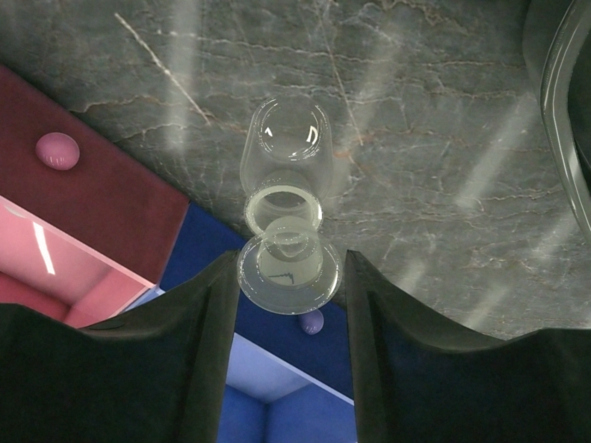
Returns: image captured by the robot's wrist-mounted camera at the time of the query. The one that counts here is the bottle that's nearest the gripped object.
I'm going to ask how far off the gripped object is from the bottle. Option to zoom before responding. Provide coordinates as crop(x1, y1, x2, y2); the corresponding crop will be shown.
crop(220, 170, 400, 350)
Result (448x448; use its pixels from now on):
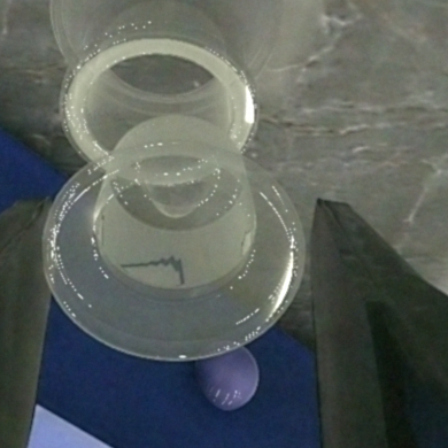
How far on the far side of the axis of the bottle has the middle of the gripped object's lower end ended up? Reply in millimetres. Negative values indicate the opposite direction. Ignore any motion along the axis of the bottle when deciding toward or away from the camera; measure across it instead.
+3
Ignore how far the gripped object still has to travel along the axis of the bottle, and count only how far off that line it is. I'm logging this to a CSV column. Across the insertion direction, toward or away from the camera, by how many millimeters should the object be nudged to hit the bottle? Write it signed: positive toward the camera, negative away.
3
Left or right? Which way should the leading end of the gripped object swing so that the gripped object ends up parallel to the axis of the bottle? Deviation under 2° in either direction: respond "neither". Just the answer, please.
neither
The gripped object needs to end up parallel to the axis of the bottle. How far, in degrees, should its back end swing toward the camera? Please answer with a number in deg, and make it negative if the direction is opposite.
-10
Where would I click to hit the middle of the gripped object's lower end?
x=176, y=175
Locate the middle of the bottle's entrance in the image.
x=159, y=115
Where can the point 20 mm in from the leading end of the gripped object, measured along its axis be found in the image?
x=173, y=247
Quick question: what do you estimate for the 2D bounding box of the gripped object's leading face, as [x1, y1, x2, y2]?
[108, 114, 245, 231]
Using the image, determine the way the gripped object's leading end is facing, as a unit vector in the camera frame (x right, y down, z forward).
[0.01, -0.49, 0.87]
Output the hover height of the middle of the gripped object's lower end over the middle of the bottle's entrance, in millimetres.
11 mm
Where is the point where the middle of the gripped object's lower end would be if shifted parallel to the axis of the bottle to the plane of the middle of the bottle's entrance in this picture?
x=179, y=131
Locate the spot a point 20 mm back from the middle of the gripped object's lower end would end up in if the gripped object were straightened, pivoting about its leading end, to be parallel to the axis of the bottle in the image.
x=172, y=265
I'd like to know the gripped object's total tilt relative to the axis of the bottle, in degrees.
10°
